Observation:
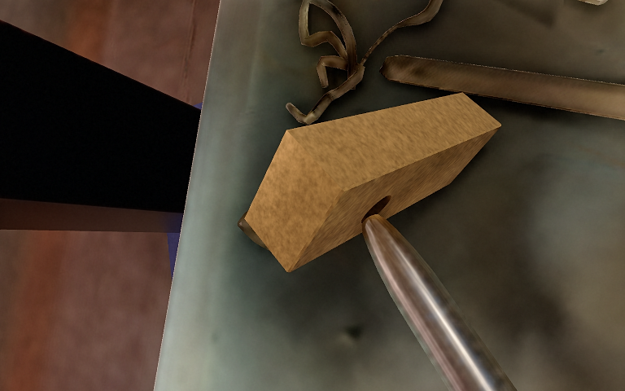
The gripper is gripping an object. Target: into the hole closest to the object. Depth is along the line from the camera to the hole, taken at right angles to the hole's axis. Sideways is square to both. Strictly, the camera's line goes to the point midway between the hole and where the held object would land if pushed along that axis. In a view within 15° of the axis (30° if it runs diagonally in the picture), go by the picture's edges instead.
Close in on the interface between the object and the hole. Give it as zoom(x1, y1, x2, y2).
zoom(320, 130, 510, 320)
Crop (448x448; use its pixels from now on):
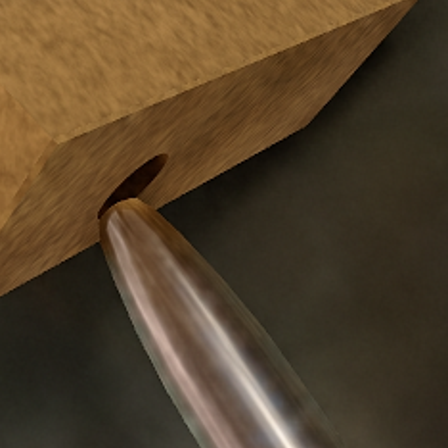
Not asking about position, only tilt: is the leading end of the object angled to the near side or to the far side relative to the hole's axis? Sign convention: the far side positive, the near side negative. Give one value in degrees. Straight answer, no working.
11
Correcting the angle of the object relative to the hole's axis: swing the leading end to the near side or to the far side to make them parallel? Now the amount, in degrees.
near side, 11°
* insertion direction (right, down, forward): [-0.63, -0.70, 0.34]
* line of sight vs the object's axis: 67°
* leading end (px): (117, 210)
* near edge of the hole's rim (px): (126, 178)
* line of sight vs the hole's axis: 78°
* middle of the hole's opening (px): (132, 186)
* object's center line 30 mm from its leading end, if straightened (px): (277, 381)
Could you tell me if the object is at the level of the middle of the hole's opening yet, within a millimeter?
yes
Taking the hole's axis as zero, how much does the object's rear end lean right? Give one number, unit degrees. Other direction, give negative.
-9
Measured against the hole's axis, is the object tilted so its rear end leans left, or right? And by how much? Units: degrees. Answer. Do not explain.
left, 9°
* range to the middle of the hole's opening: 13.5 cm
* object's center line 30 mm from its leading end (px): (241, 402)
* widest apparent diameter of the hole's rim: 95 px
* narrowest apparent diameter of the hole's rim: 21 px
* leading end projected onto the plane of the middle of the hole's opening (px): (114, 206)
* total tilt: 15°
